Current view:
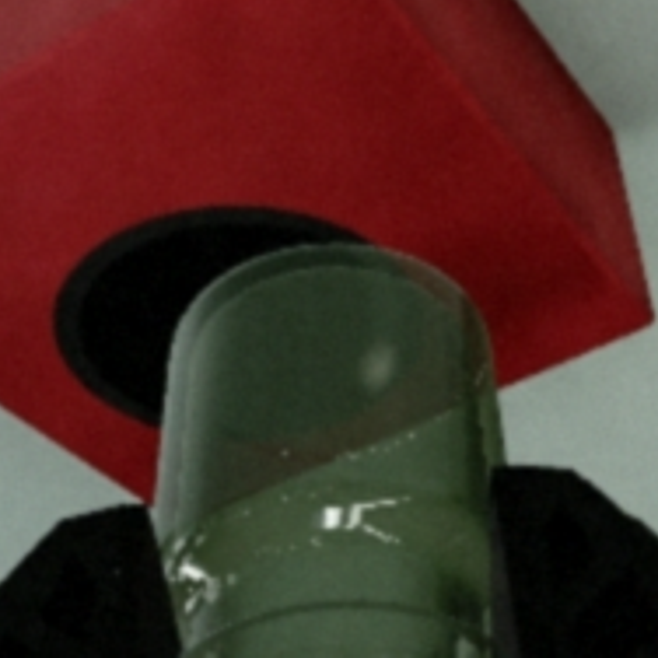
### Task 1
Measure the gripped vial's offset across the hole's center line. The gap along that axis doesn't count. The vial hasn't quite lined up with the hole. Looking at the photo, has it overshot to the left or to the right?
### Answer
It has overshot to the right.
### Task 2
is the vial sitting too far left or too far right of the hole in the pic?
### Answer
too far right
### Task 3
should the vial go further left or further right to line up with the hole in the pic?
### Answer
further left
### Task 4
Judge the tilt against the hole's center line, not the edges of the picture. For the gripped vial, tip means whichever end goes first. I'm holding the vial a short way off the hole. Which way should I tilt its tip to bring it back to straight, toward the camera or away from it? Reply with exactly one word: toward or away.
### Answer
toward
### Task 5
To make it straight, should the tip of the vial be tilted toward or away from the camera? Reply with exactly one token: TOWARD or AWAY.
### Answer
TOWARD
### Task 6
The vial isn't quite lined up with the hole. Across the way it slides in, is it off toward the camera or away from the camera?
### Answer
toward
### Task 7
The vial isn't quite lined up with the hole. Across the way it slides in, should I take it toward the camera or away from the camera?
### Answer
away
